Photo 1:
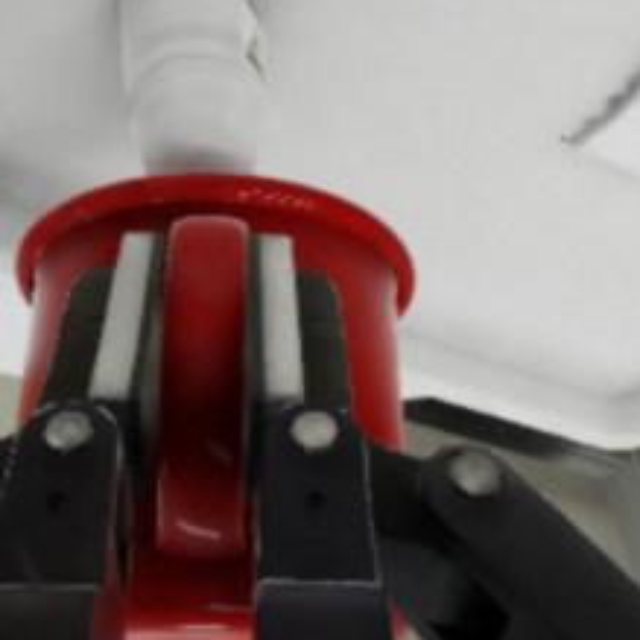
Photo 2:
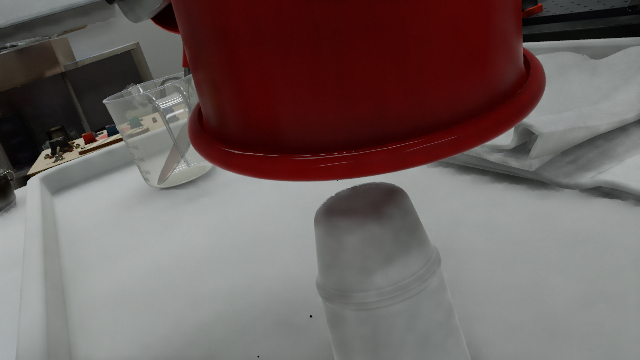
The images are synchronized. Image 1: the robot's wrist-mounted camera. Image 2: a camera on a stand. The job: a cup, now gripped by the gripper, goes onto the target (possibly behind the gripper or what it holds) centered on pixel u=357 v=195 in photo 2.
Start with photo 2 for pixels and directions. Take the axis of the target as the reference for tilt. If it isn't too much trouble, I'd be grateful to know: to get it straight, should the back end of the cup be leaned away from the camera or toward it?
Away

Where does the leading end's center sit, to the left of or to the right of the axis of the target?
Right

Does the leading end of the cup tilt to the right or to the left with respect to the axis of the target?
Left

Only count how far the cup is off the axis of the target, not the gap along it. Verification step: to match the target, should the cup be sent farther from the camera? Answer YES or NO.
YES
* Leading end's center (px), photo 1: (217, 278)
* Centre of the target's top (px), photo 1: (200, 177)
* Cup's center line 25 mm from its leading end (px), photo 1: (214, 377)
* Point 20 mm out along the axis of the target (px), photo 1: (202, 238)
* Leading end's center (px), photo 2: (361, 101)
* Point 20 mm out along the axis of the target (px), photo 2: (338, 129)
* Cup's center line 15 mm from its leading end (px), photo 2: (352, 46)
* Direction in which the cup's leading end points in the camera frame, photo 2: [0.17, 0.87, 0.46]
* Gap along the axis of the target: 26.3 mm
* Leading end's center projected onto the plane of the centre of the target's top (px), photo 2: (384, 190)
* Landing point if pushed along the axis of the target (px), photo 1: (213, 197)

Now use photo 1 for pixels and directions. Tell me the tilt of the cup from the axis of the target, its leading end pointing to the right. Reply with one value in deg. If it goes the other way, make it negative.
4.1

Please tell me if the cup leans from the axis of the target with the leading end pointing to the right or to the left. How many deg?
Right, 4.1°
